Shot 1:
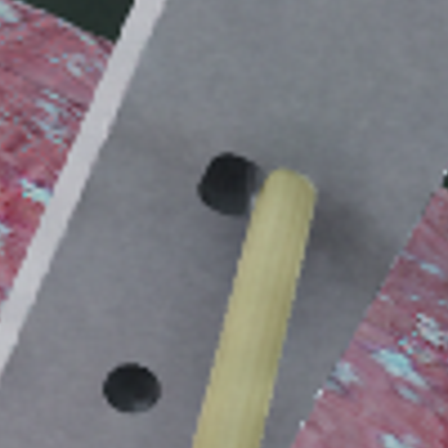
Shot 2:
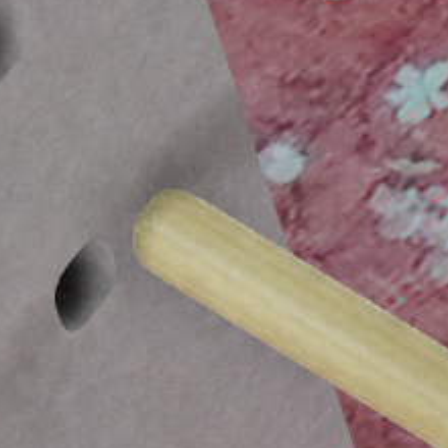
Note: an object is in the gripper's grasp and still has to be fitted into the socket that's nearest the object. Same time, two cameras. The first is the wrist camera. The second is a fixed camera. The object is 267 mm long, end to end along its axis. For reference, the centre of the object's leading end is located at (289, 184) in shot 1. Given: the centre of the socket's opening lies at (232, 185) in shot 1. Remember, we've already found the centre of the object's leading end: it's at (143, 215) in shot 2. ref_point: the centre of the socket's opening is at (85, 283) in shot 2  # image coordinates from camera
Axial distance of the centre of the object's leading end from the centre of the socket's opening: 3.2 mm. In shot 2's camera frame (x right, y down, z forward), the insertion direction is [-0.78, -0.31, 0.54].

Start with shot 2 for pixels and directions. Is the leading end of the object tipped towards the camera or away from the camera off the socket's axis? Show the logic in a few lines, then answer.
If it were straight, the object would be seen about 60° from end-on
It's seen about 74° from end-on
Its tail end leans 74 - 60 = 14° away from the camera, so its leading end points towards the camera
Final answer: Towards

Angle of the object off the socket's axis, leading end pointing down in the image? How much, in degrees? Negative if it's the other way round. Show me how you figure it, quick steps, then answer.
Leading end at (143, 215)
20 mm back along its center line: (339, 335)
If it were straight, that would be at (335, 300)
The difference has a component of 30.4 px down in the image
At about 12.07 px/mm, that's 30.4 / 12.07 = 2.5 mm
Its tail end leans asin(2.5 / 20) = 7° that way, so its leading end points up in the image
Final answer: -7

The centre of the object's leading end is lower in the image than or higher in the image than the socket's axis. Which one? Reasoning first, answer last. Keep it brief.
Leading end at (143, 215), socket at (85, 283)
Gap along the axis ≈ 3.2 mm
Pushed straight in, it lands at (113, 202)
Its miss has a component of 85.3 px up in the image
Scale that way ≈ 11.76 px/mm
Offset = 85.3 / 11.76 = 7.3 mm
Final answer: Higher
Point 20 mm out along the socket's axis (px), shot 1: (223, 255)
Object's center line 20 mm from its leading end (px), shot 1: (263, 290)
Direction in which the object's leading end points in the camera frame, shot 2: [-0.81, -0.48, 0.33]
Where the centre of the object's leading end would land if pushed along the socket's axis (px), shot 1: (290, 173)

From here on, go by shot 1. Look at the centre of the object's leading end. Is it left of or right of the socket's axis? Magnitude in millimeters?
7.1 mm right

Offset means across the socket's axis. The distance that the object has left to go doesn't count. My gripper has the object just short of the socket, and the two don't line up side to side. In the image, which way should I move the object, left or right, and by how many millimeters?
Left, 7.1 mm
